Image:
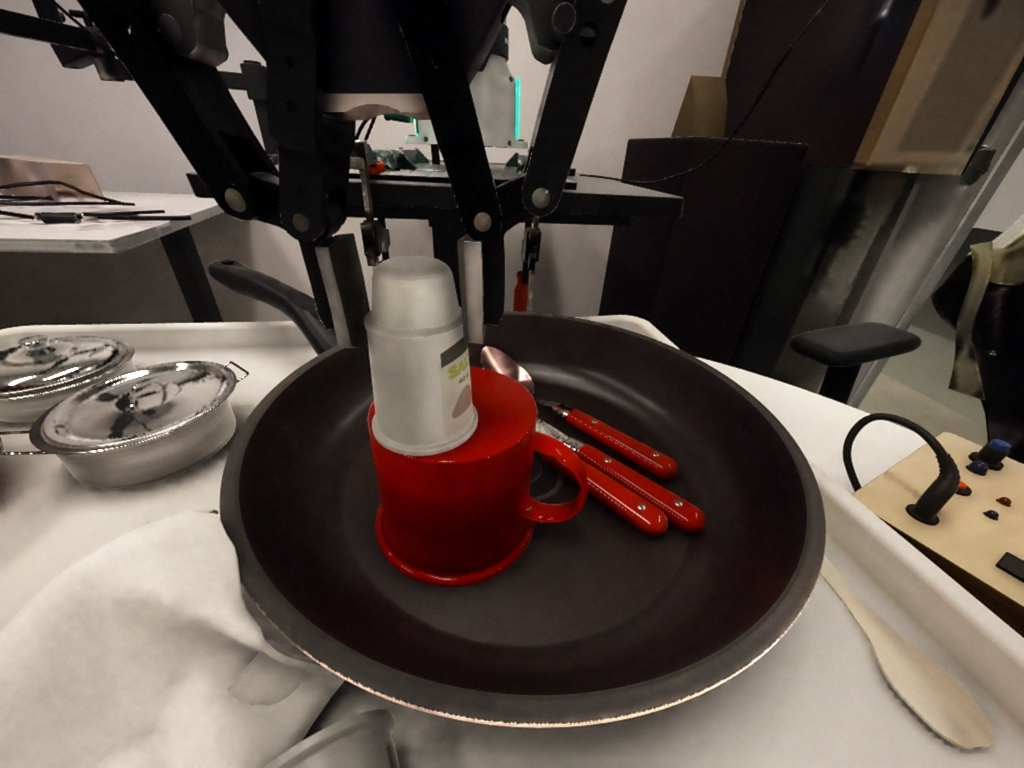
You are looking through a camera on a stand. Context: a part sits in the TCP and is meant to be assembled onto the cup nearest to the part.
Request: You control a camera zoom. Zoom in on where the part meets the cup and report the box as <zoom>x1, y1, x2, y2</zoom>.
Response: <zoom>150, 180, 610, 640</zoom>
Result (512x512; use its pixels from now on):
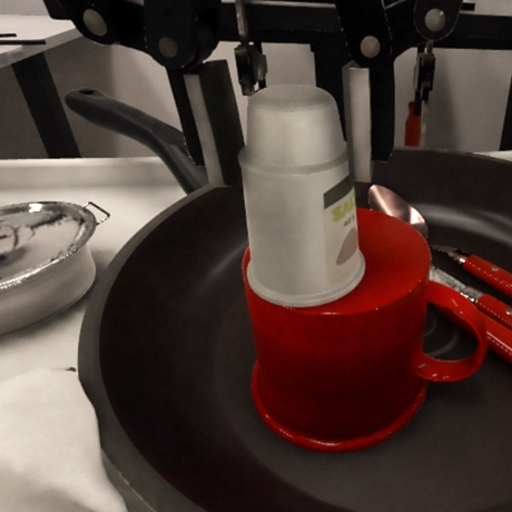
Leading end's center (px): (307, 268)
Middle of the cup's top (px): (339, 250)
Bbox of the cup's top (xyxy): [241, 206, 431, 315]
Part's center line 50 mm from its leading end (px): (297, 154)
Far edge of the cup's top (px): (334, 206)
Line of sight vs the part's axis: 53°
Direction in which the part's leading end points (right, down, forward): [-0.04, 0.85, 0.53]

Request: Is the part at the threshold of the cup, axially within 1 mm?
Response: Yes
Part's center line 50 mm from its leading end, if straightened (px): (297, 153)
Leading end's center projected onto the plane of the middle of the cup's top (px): (307, 269)

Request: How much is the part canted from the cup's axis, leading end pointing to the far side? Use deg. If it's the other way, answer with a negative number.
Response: 1

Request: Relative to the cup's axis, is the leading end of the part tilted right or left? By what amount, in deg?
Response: 0°

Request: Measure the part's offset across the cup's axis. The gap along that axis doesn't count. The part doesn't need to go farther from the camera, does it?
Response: Yes, it does.
